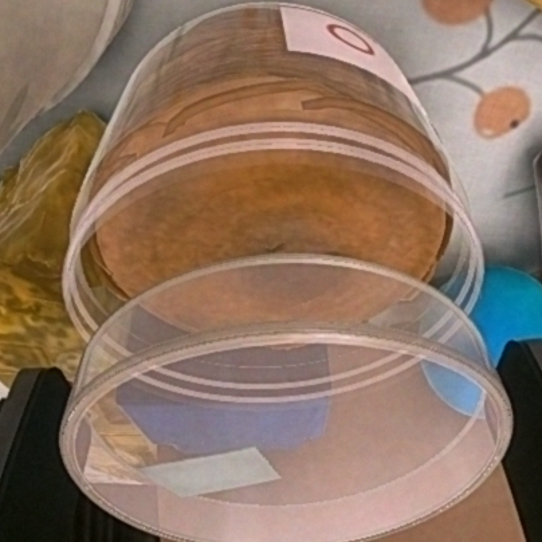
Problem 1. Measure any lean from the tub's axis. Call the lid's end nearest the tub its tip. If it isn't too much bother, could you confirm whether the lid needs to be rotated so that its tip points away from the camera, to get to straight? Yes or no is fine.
No

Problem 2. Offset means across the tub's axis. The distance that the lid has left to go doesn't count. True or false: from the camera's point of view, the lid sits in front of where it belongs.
False

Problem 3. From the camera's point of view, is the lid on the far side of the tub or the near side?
The far side
